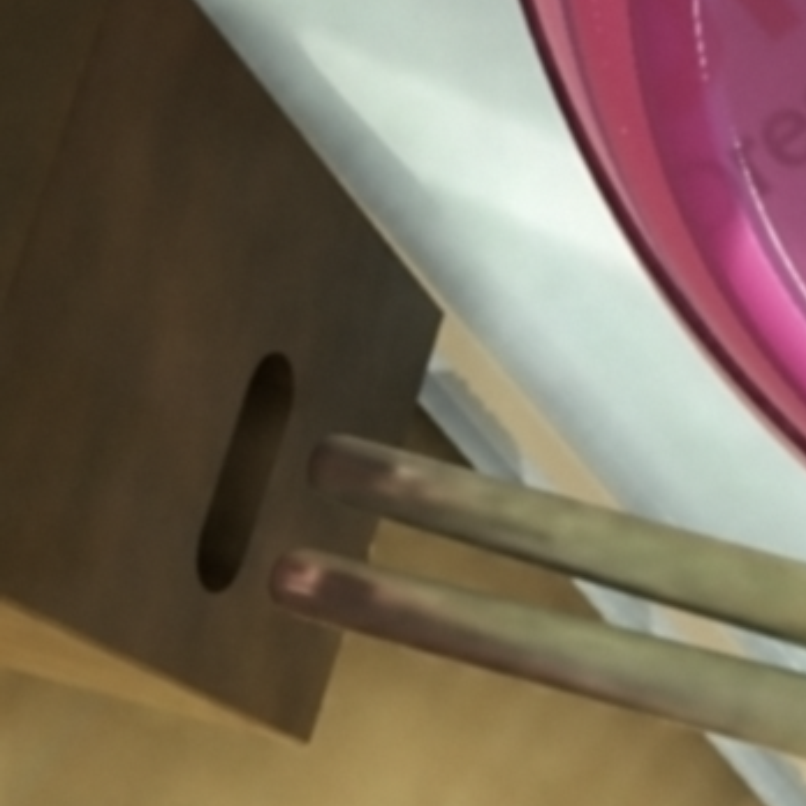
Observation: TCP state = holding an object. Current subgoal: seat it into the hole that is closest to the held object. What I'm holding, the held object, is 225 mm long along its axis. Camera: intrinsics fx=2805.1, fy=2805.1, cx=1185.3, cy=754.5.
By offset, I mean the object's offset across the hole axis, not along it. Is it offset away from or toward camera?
Toward
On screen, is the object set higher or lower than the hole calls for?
lower
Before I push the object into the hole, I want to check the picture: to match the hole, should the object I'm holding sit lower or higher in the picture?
higher
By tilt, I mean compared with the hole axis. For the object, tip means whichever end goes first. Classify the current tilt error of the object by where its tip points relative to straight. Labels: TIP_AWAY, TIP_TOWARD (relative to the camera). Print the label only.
TIP_AWAY
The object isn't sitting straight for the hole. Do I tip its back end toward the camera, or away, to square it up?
Away
